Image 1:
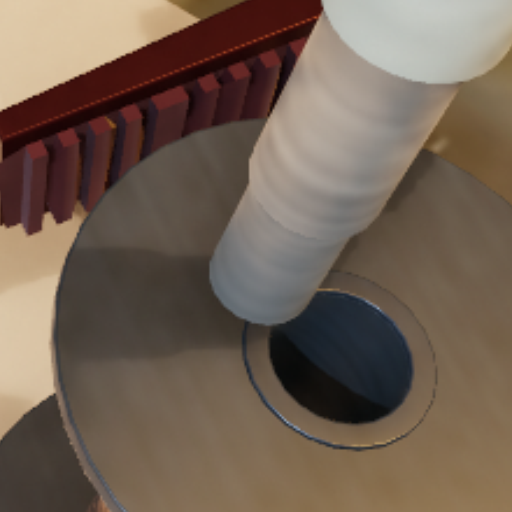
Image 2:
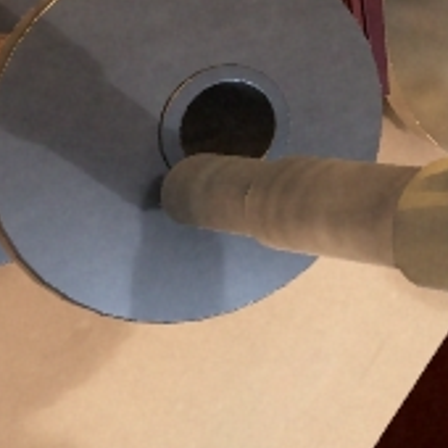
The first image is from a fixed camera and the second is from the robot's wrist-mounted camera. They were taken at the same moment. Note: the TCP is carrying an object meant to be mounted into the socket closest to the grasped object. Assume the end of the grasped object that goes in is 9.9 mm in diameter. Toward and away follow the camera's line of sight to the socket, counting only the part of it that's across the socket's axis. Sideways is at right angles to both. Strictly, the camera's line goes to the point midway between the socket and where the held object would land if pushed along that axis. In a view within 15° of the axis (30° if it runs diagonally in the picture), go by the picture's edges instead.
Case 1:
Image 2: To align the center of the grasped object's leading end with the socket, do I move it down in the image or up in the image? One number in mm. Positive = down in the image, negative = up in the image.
-9
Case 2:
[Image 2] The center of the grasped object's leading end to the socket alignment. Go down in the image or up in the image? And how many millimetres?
Up, 9 mm
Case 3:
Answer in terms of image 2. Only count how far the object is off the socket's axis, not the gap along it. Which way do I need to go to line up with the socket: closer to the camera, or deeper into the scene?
Deeper into the scene.
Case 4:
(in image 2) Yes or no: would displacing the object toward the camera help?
No
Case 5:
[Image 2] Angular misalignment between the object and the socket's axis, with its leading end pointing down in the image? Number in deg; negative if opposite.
0
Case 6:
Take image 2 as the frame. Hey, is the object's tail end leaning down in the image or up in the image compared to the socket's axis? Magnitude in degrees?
0°
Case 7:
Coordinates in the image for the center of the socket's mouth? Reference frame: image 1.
[340, 355]
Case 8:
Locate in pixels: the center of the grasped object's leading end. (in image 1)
[257, 283]
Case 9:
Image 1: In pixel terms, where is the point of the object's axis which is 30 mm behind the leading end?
[355, 110]
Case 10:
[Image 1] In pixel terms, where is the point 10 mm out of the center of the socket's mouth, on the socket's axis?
[375, 308]
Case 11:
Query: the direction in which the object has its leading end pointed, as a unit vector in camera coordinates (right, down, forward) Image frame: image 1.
[-0.08, 0.55, 0.83]
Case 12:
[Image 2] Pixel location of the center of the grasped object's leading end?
[195, 188]
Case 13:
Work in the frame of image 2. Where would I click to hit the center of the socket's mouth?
[230, 127]
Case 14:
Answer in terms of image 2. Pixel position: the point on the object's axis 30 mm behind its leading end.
[351, 209]
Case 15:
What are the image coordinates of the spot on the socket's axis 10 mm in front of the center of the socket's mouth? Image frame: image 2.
[277, 131]
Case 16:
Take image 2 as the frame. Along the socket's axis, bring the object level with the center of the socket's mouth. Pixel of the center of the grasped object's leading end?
[182, 187]
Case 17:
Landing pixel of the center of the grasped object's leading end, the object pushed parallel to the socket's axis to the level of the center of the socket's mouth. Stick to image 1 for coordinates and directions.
[249, 297]
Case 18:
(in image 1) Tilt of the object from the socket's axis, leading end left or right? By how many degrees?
Right, 1°
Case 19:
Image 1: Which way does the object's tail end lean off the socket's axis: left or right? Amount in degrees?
Left, 1°
